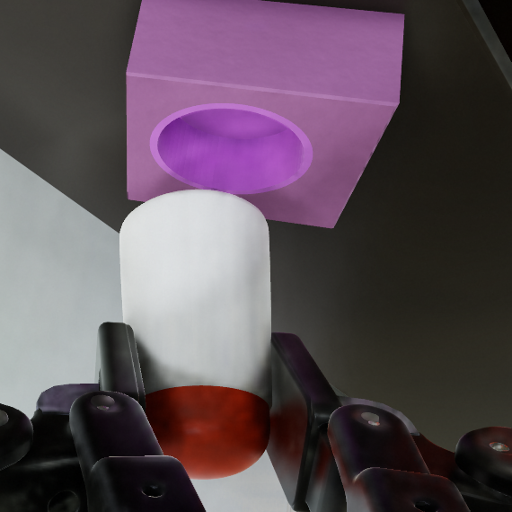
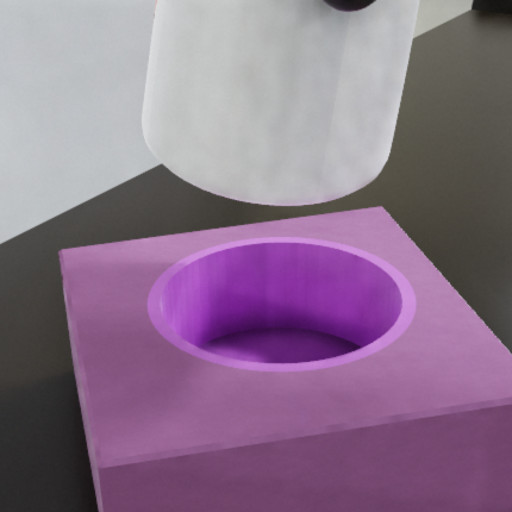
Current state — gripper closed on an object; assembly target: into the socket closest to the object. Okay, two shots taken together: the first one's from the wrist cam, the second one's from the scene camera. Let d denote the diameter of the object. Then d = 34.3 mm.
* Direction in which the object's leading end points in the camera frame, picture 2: [-0.07, 0.75, 0.65]
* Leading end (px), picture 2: [262, 144]
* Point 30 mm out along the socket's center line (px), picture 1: [212, 262]
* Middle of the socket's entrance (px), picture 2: [279, 296]
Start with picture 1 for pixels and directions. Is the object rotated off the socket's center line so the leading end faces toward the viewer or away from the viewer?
Away
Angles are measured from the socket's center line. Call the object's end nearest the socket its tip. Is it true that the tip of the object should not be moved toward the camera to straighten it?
No
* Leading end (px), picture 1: [192, 228]
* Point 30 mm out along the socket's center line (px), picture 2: [279, 98]
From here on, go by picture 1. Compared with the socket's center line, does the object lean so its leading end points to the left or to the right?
Left
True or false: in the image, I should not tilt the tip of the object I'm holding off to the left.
True
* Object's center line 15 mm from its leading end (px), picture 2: [279, 42]
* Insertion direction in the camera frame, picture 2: [0.07, 0.84, 0.54]
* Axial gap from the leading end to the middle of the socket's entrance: 22 mm
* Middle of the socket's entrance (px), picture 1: [228, 152]
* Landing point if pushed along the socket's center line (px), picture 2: [263, 279]
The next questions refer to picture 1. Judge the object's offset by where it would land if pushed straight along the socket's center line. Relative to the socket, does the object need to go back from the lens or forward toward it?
Forward toward the lens, 1 mm.
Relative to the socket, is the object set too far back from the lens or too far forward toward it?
Too far back from the lens, 1 mm.
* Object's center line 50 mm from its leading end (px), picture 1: [200, 432]
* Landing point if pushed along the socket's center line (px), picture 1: [205, 151]
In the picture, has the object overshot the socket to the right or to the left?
It has overshot to the left.
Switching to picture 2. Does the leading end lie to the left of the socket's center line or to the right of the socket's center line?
Left
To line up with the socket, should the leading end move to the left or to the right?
Right
